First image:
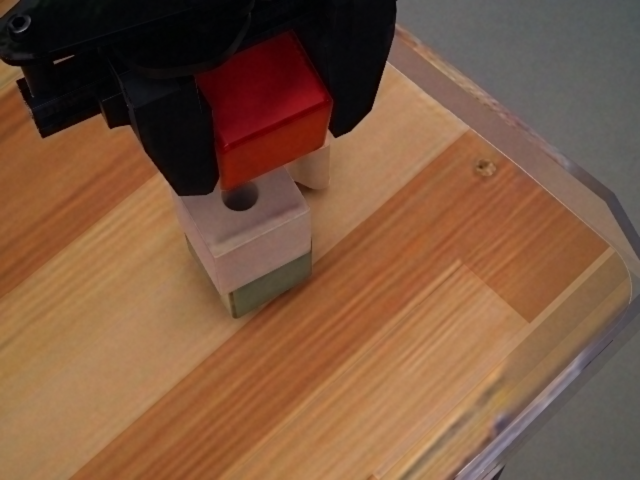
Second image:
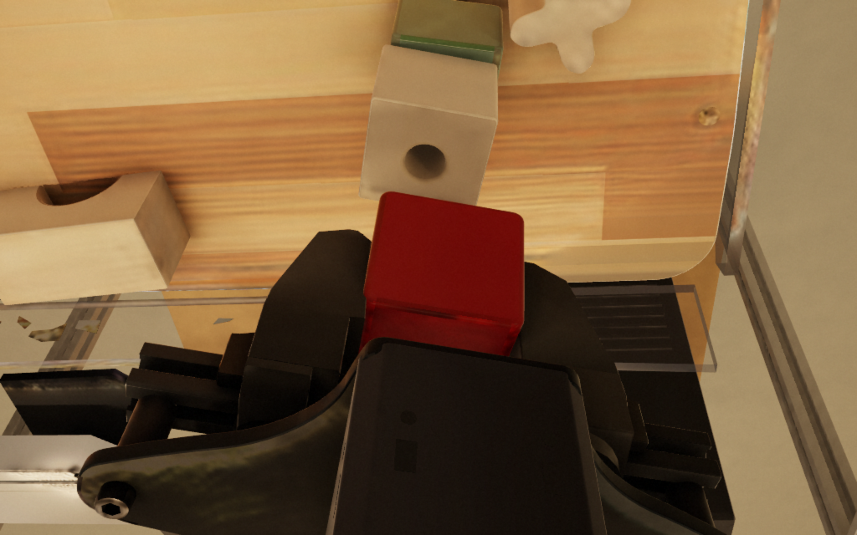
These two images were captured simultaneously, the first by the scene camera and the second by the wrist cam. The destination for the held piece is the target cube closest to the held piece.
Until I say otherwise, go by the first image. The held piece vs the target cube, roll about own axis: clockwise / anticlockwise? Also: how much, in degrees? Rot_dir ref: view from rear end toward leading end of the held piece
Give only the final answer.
1 degree clockwise
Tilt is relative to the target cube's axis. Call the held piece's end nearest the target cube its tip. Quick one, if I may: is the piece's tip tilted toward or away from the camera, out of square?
Away
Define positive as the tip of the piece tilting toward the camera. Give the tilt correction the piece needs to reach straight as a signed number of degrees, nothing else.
8
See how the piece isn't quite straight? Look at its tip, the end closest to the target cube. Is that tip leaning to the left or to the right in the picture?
Left
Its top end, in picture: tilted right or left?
right
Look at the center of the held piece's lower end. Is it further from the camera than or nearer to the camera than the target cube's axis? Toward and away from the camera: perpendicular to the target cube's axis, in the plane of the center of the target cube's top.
further
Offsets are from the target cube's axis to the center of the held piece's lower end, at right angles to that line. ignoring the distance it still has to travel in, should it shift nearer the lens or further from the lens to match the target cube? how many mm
nearer the lens, 2.4 mm
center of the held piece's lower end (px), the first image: (247, 120)
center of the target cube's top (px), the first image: (238, 191)
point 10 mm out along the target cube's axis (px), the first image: (236, 174)
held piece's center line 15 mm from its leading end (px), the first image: (248, 96)
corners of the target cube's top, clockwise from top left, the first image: (164, 174), (262, 127), (312, 208), (213, 259)
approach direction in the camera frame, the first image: [0.00, 0.42, 0.91]
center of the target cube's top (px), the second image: (425, 161)
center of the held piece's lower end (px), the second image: (440, 248)
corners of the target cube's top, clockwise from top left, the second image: (370, 97), (499, 119), (474, 218), (356, 199)
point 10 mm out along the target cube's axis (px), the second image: (422, 184)
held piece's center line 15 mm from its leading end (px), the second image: (435, 303)
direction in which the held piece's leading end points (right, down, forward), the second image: [0.07, -0.75, 0.66]
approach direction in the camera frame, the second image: [0.05, -0.64, 0.76]
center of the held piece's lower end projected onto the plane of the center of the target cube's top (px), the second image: (446, 162)
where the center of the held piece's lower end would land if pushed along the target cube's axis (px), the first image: (253, 181)
